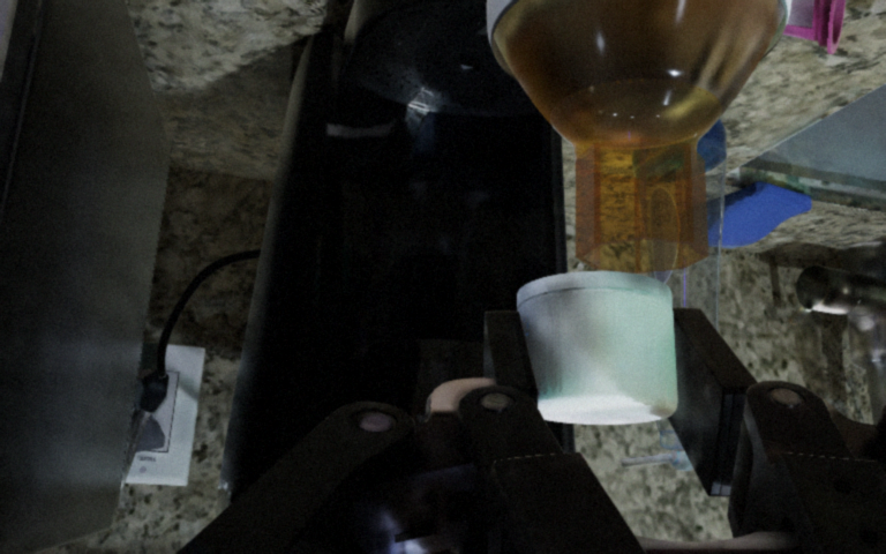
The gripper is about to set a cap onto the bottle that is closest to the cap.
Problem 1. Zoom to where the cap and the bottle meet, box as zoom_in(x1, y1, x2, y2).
zoom_in(410, 150, 810, 550)
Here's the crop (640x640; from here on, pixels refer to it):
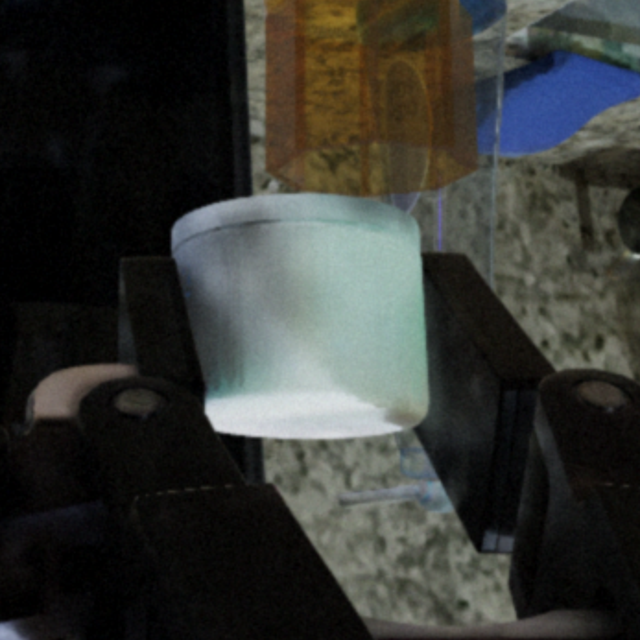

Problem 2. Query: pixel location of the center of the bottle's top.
[369, 170]

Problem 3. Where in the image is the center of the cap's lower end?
[292, 231]

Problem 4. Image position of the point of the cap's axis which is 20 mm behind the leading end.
[294, 383]

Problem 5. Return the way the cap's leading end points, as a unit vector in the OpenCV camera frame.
[0.05, -0.94, 0.33]

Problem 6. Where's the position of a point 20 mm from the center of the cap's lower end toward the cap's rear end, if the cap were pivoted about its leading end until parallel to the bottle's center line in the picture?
[292, 385]

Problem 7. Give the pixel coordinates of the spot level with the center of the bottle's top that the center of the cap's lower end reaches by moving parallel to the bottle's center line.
[292, 171]

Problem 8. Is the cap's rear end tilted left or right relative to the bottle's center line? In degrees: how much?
right, 1°

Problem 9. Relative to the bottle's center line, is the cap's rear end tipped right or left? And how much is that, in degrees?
right, 1°

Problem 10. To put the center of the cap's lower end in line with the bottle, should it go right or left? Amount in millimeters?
right, 9.9 mm

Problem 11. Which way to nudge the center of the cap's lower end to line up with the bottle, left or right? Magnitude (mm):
right, 9.9 mm

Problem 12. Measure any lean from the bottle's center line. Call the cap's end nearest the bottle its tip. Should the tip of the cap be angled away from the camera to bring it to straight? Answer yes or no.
no

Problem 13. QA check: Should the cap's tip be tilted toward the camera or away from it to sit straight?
The tip should be tilted 4° toward the camera.

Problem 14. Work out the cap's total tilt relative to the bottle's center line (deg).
4°
